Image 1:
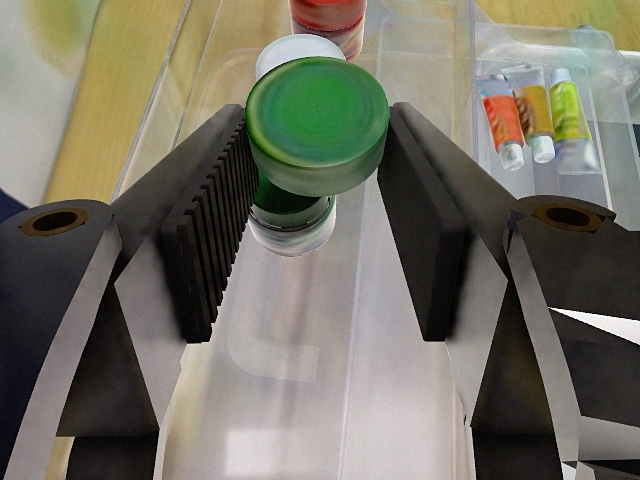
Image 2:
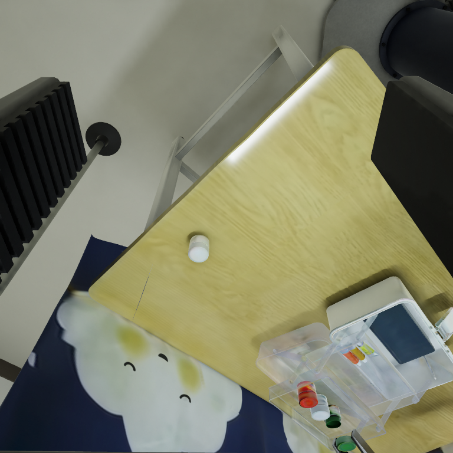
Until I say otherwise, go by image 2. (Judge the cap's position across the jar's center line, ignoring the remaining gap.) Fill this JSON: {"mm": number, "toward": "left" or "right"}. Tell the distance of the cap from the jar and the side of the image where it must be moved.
{"mm": 13.9, "toward": "left"}
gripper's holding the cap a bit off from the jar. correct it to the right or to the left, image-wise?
to the left
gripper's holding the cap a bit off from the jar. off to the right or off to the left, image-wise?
to the right
